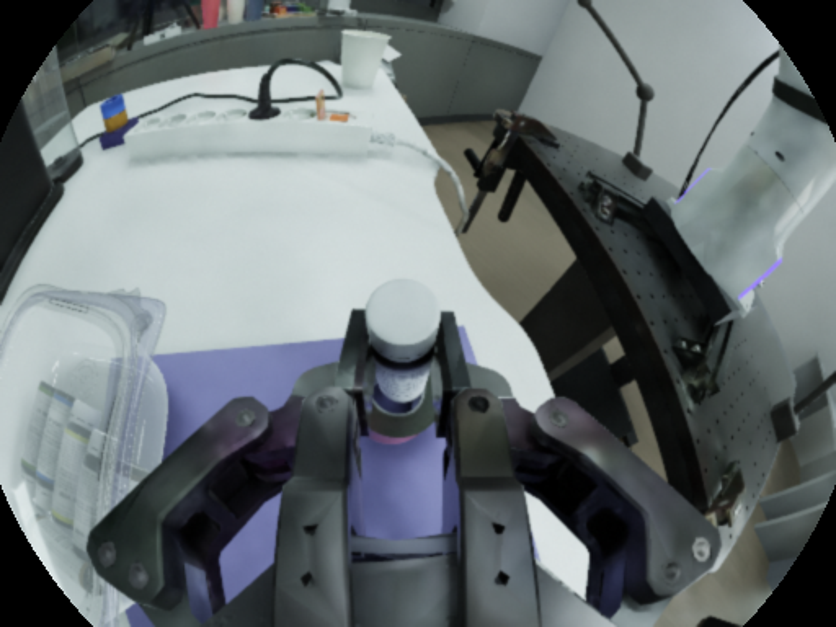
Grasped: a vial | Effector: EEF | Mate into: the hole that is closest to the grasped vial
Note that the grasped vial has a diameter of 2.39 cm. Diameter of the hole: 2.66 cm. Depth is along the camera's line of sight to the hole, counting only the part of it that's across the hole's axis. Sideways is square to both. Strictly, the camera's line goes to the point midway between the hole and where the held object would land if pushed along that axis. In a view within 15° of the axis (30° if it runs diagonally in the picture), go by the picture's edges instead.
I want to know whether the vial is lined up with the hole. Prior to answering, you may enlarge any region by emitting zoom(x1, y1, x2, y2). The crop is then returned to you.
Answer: zoom(350, 280, 530, 460)
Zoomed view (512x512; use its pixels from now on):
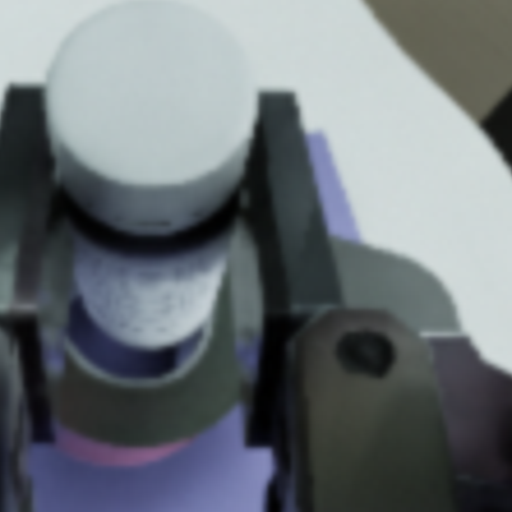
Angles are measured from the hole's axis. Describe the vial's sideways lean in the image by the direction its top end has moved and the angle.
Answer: Left, 7°
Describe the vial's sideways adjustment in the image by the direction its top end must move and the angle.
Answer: Right, 7°
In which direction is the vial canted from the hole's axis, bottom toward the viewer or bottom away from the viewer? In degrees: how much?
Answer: Away, 11°
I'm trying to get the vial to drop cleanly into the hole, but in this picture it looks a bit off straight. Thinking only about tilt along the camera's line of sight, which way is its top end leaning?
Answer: Toward the camera
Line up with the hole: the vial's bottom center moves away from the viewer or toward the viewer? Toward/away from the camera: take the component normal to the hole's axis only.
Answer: Toward
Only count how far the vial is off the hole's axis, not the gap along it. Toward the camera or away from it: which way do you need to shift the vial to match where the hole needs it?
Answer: Toward
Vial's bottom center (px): (149, 286)
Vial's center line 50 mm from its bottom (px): (150, 188)
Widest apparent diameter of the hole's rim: 147 px
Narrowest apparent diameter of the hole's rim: 134 px
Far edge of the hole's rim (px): (165, 250)
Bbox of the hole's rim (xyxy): [61, 242, 204, 379]
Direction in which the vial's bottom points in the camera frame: [-0.05, 0.45, 0.89]
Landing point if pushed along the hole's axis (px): (144, 295)
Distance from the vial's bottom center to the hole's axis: 3 mm
